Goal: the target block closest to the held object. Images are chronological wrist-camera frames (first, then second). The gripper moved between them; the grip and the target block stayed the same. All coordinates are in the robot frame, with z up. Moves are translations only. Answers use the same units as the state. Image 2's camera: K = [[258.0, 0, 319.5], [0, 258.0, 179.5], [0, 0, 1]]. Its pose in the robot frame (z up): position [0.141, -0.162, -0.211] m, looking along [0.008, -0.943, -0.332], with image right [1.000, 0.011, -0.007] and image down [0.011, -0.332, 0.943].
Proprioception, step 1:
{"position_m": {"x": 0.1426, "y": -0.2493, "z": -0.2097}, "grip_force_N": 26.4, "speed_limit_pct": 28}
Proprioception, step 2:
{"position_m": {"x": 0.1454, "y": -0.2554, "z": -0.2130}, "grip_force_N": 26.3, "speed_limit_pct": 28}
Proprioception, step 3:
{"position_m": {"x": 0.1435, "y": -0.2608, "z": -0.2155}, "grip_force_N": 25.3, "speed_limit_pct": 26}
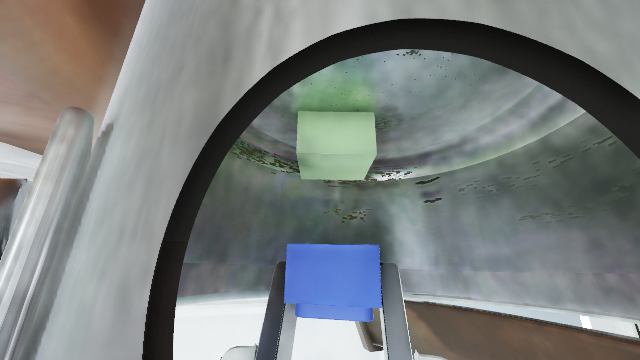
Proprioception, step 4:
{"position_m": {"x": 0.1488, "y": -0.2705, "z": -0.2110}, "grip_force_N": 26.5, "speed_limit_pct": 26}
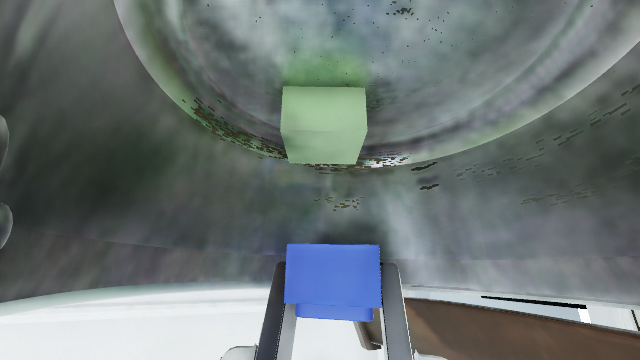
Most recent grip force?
26.5 N
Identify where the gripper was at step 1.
{"x": 0.1426, "y": -0.2493, "z": -0.2097}
